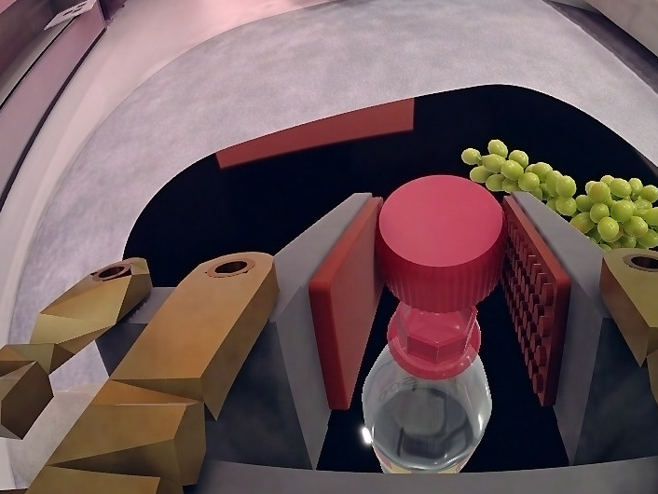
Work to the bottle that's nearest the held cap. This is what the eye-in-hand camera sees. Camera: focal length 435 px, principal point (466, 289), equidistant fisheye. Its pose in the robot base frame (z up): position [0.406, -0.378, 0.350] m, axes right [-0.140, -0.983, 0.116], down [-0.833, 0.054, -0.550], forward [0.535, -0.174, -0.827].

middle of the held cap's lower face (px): (441, 260)
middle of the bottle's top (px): (437, 310)
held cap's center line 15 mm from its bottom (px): (440, 219)
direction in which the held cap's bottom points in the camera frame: [-0.03, 0.54, 0.84]
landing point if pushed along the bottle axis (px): (435, 318)
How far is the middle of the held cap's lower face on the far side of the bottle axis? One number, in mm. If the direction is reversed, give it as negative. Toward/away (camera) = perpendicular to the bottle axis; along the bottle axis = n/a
-3
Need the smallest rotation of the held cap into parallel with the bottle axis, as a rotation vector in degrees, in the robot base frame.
[5, 0, 0]
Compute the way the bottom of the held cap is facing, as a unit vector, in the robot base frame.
[0.01, -0.09, -1.00]
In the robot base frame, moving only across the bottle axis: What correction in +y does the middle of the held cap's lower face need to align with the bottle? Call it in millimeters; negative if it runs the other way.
-1
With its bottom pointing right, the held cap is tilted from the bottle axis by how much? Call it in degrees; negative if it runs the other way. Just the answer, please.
+4.9
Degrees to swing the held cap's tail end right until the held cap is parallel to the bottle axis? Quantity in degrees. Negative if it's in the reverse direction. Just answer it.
+4.9
